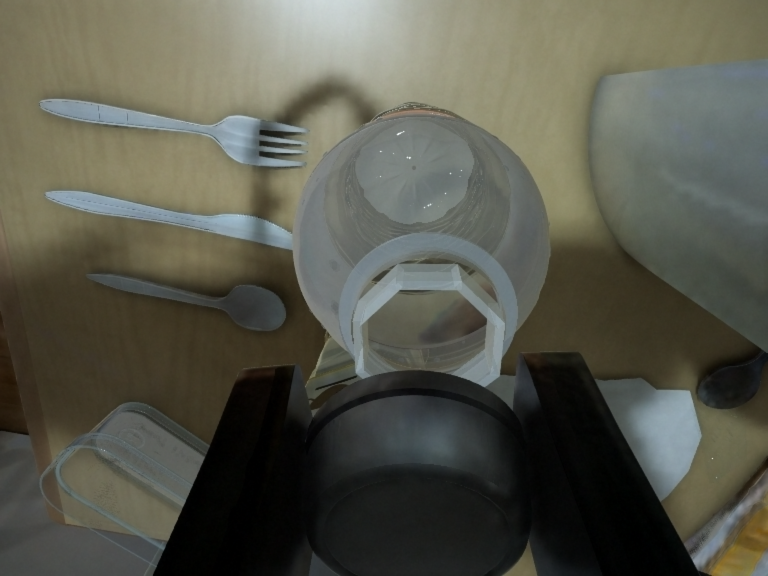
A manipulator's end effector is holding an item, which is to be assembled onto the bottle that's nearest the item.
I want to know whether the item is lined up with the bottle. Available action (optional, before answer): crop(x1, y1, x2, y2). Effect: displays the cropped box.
crop(180, 170, 560, 550)
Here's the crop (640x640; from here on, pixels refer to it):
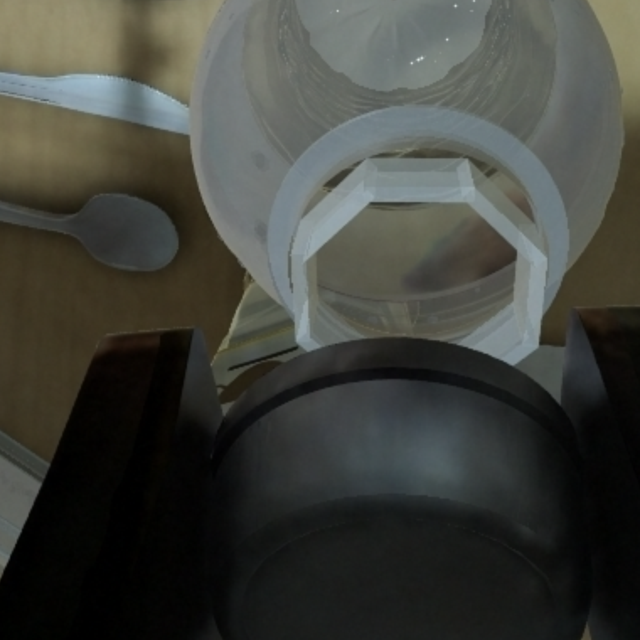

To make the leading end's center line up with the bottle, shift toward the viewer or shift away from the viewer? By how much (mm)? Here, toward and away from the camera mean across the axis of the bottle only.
toward, 8 mm

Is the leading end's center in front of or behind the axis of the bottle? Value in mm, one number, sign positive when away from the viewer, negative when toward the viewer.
8

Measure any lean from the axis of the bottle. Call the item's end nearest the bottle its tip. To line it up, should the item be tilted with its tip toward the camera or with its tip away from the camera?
Tilt it 5° with its tip away from the camera.

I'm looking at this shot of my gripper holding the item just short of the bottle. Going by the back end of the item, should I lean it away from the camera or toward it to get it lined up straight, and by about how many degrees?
Toward the camera, 5°
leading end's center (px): (394, 482)
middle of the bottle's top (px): (417, 302)
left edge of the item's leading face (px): (210, 482)
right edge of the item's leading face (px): (586, 481)
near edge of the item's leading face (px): (387, 335)
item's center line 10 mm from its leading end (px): (396, 604)
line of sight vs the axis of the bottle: 32°
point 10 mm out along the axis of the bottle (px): (421, 370)
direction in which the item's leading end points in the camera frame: [0.05, -0.48, 0.87]
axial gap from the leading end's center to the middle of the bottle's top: 13 mm
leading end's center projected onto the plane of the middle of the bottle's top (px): (393, 377)
